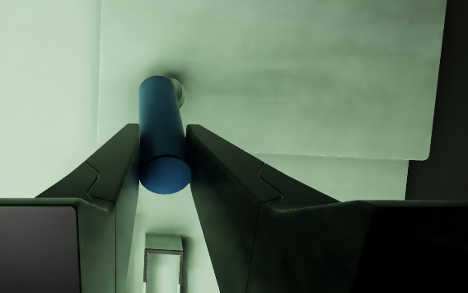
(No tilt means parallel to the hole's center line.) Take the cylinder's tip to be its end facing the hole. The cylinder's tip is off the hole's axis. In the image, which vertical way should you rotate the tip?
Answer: Down

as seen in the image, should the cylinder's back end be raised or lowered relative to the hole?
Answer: it should be raised.

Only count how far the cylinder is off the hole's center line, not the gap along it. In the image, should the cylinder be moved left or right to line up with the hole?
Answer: Right

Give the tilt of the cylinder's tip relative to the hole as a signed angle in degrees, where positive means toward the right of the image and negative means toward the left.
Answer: -2°

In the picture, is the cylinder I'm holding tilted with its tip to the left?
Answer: Yes

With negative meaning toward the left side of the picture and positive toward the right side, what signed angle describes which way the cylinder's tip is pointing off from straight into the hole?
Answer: -2°

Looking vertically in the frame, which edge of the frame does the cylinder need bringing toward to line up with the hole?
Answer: The bottom edge

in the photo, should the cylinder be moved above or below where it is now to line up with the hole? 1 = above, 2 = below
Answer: 2

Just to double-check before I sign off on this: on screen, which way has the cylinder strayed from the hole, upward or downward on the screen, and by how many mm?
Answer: Upward, 2.6 mm
